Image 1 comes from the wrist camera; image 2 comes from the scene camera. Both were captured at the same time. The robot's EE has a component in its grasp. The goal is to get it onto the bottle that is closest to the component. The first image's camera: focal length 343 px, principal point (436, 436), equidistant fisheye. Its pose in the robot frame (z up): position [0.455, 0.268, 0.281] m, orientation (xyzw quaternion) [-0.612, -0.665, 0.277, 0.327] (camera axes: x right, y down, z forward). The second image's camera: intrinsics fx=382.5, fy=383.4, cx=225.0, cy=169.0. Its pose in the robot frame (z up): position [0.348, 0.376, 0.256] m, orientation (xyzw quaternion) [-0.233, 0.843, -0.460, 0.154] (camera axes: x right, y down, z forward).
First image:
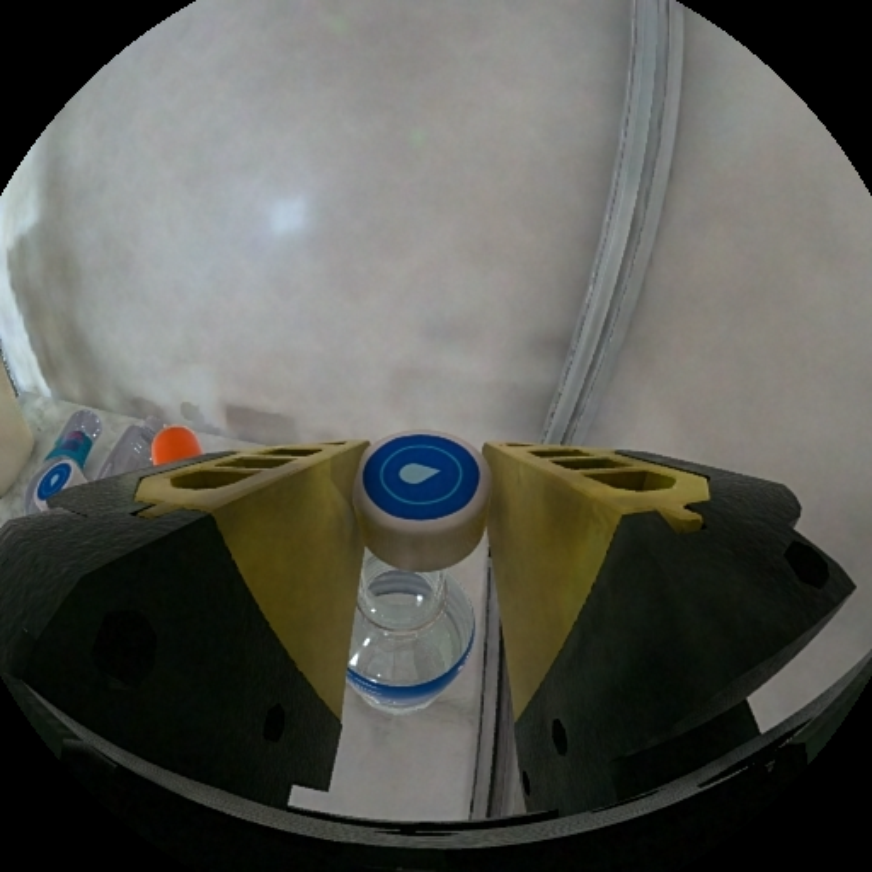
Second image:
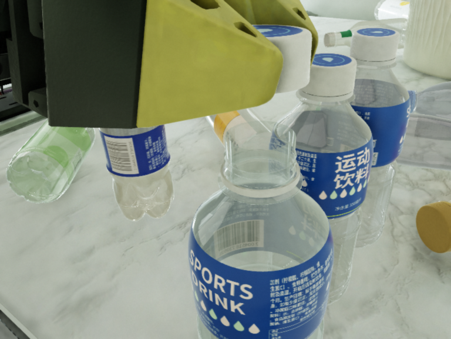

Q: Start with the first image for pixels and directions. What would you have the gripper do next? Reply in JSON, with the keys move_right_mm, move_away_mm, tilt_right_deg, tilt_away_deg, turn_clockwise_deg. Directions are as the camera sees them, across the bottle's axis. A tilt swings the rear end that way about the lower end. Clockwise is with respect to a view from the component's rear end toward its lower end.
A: {"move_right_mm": -4.5, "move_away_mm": -2.5, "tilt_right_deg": 4, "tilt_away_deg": 1, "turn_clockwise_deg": 0}
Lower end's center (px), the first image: (421, 515)
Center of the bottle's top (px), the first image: (400, 568)
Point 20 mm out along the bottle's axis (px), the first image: (402, 529)
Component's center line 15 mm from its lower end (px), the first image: (421, 473)
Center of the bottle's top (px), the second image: (259, 135)
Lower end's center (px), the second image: (260, 80)
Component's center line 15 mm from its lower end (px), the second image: (261, 31)
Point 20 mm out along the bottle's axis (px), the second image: (260, 82)
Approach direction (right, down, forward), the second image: [0.05, 0.85, 0.53]
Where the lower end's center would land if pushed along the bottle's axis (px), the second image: (260, 142)
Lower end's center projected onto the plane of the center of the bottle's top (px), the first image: (416, 561)
